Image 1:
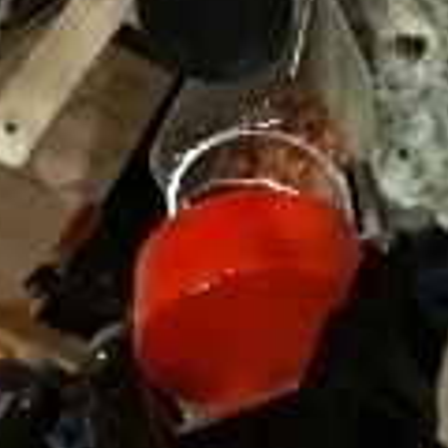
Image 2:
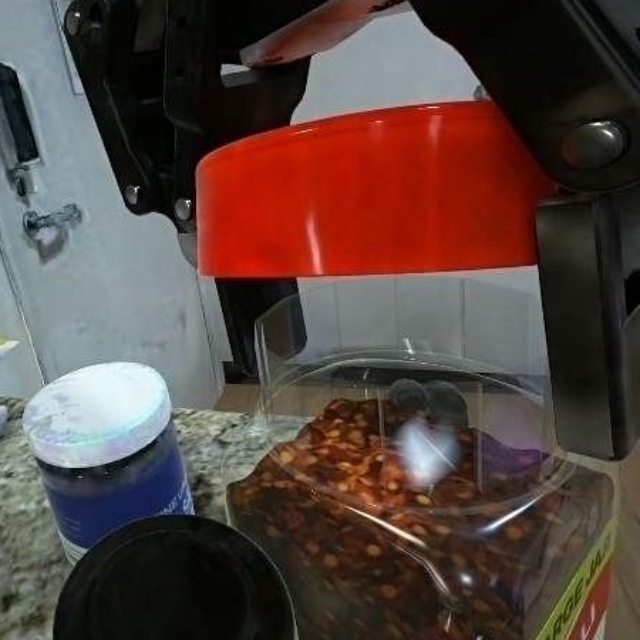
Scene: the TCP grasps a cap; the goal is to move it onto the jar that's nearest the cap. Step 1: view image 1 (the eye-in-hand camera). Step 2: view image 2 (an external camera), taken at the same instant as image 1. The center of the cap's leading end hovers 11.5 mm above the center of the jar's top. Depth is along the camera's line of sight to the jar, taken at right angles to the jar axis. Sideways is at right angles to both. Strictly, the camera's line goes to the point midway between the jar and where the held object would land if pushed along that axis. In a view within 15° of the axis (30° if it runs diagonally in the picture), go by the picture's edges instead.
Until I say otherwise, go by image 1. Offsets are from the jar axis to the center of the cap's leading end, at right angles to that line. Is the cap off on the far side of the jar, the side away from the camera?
No
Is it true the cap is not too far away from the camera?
Yes
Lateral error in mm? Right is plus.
1 mm
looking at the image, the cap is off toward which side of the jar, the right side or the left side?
the right side
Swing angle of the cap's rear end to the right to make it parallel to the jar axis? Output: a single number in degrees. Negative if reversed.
-14.6
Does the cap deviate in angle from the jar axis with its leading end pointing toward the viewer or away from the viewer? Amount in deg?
toward, 9.3°
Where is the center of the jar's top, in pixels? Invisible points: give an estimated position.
(249, 257)
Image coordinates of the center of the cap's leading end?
(252, 270)
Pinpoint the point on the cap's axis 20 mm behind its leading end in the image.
(260, 339)
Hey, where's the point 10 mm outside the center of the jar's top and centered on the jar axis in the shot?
(244, 281)
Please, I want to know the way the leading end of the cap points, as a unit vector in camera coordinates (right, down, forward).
[-0.14, -0.65, 0.75]
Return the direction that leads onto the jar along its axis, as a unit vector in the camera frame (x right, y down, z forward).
[0.08, -0.49, 0.87]
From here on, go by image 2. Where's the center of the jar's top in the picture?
(388, 320)
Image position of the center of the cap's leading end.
(352, 267)
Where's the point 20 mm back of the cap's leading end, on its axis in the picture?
(350, 159)
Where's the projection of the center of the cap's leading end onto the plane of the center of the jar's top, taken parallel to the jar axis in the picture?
(356, 323)
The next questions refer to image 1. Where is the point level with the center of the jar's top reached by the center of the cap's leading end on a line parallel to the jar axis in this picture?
(258, 243)
